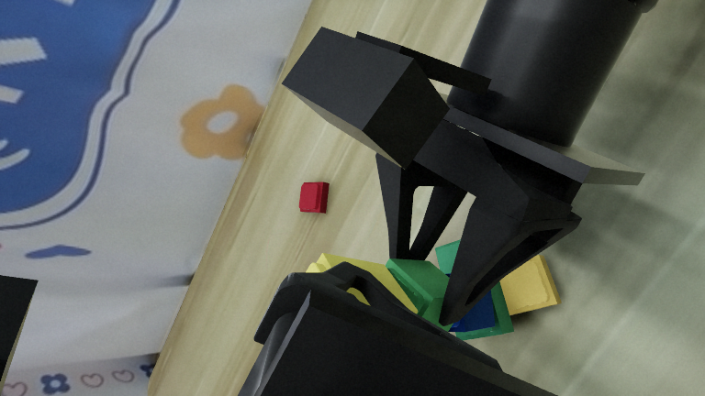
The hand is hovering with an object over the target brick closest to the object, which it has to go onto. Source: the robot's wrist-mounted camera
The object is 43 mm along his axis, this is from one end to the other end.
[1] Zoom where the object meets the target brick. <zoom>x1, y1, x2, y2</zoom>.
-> <zoom>320, 220, 470, 370</zoom>
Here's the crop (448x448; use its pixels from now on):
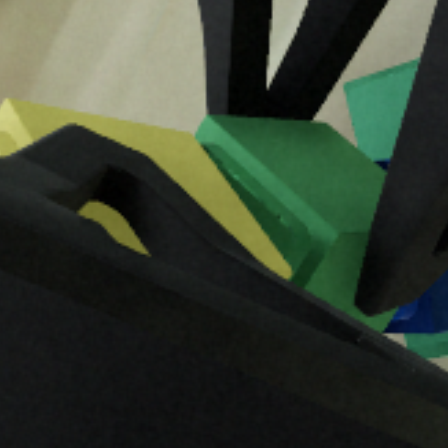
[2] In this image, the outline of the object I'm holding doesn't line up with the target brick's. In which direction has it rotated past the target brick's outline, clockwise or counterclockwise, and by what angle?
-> Clockwise, 4.9°.
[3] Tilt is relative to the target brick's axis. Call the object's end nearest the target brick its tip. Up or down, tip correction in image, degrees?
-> Up 6.8°
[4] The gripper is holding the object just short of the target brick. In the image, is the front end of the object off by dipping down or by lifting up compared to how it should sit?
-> down
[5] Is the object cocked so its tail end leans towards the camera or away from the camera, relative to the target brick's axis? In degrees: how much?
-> away, 6.6°
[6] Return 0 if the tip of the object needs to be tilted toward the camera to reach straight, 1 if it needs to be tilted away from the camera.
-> 1
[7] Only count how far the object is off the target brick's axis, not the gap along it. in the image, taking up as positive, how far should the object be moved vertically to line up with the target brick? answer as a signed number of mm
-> +3 mm
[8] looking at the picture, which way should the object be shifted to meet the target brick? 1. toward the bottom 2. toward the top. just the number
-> 2
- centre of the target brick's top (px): (204, 249)
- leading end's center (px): (189, 271)
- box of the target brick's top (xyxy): [118, 132, 301, 371]
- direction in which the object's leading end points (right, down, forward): [0.76, 0.24, 0.60]
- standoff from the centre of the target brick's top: 4 mm
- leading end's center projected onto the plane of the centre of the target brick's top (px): (202, 270)
